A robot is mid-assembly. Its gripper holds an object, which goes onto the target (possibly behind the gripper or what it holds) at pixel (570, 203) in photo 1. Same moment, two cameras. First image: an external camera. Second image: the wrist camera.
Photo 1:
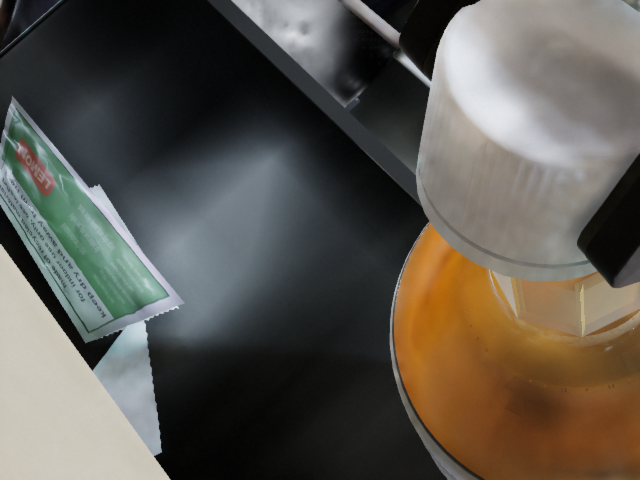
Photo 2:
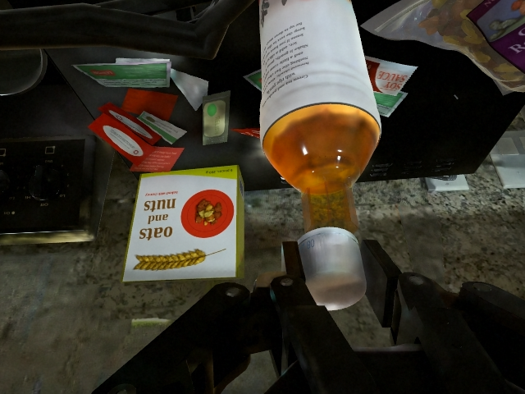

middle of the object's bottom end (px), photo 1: (530, 186)
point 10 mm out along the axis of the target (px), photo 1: (569, 176)
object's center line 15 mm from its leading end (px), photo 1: (551, 116)
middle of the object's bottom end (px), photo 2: (326, 249)
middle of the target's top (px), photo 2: (331, 231)
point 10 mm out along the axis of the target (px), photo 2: (334, 251)
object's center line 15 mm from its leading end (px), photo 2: (329, 274)
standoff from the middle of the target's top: 7.4 mm
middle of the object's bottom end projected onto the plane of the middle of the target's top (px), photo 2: (324, 235)
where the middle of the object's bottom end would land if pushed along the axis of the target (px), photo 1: (532, 206)
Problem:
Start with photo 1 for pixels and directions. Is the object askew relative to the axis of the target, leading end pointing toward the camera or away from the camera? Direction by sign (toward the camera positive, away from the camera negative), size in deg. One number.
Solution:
14
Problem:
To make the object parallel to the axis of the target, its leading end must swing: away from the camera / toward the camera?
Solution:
away
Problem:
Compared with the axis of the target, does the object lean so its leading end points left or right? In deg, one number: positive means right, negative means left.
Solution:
-13
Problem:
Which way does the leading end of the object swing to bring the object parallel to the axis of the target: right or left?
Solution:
right
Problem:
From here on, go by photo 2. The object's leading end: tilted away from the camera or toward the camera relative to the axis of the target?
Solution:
away
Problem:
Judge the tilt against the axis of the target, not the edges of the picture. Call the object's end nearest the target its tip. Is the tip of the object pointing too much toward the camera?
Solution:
No
